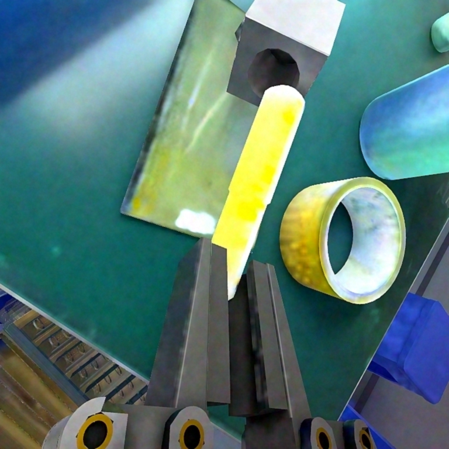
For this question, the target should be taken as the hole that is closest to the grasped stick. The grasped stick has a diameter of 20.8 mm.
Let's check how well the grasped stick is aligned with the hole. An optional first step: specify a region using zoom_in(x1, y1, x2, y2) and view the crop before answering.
zoom_in(180, 60, 410, 290)
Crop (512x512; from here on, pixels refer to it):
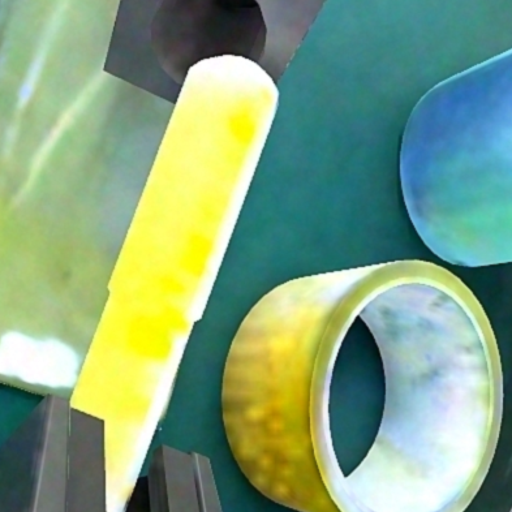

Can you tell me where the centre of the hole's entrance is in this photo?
[206, 38]

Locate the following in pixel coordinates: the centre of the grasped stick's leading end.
[236, 79]

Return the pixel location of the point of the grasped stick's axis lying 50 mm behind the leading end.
[158, 289]

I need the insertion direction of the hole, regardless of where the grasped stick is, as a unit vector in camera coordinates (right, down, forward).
[0.35, -0.83, 0.42]

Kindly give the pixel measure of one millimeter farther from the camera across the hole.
4.4

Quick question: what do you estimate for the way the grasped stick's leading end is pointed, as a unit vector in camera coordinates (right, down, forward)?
[0.35, -0.94, 0.06]

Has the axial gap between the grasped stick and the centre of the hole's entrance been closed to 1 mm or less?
no

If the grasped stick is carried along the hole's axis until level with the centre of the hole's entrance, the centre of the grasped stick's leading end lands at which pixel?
[245, 54]

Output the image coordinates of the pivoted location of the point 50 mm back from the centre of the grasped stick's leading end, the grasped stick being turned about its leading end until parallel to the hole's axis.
[168, 247]

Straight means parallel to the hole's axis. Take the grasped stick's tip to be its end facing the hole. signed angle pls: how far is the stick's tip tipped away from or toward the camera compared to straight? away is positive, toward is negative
-22°
